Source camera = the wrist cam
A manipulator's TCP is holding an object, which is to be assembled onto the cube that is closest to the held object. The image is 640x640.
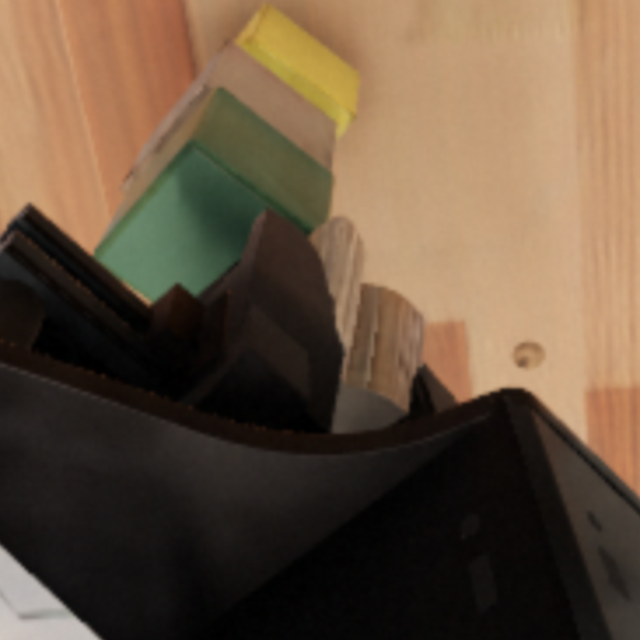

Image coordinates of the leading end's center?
(324, 297)
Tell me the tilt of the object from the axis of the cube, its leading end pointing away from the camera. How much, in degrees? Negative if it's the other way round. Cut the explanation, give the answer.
-7
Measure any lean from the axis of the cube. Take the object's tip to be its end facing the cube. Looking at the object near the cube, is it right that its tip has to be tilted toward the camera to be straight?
No
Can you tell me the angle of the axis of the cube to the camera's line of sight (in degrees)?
29 deg
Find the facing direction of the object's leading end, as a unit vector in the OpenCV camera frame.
[0.11, -0.49, 0.87]
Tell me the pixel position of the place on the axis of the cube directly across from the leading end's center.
(201, 272)
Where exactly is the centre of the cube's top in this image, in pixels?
(207, 252)
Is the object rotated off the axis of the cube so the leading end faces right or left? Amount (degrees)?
Right, 3 deg
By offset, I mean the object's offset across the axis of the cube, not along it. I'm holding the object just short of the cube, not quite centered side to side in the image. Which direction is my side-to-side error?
Rightward.
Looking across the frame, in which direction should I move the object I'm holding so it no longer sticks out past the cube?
To the left.
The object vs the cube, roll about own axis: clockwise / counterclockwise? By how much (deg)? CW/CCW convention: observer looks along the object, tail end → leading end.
Clockwise, 16 deg
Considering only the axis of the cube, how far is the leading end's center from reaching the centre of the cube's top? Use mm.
7 mm
